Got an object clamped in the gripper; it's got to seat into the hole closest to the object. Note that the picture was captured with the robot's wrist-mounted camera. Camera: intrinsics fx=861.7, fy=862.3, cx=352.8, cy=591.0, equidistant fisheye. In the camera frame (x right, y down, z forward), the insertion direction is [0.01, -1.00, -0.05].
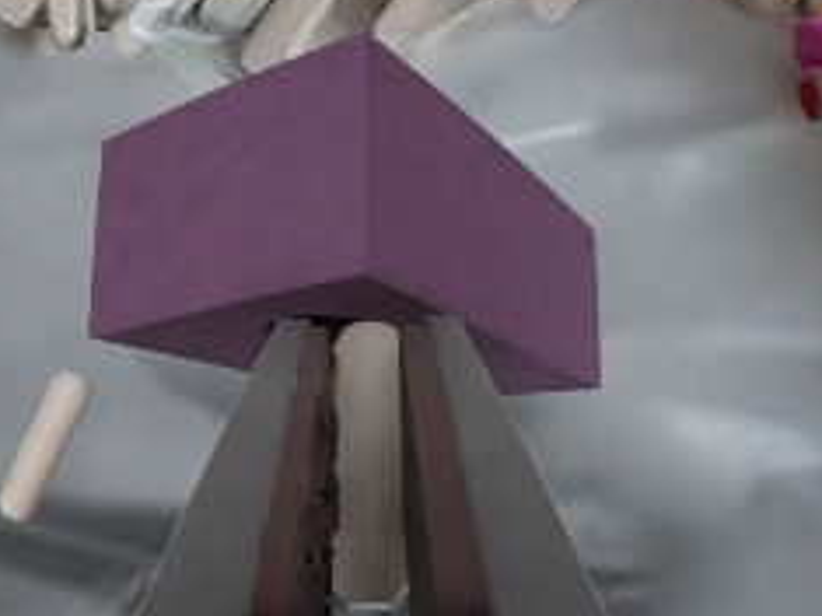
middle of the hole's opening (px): x=319, y=330
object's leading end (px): x=370, y=330
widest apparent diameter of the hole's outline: 115 px
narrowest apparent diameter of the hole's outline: 28 px
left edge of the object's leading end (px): x=337, y=330
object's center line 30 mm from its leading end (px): x=370, y=581
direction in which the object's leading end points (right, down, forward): [0.01, -0.99, 0.15]
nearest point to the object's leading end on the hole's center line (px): x=319, y=348
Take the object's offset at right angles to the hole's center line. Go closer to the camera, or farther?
Farther.
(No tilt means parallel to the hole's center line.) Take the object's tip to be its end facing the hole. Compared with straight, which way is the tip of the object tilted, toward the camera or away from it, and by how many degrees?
Away from the camera, 12°
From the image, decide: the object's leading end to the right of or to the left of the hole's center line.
right
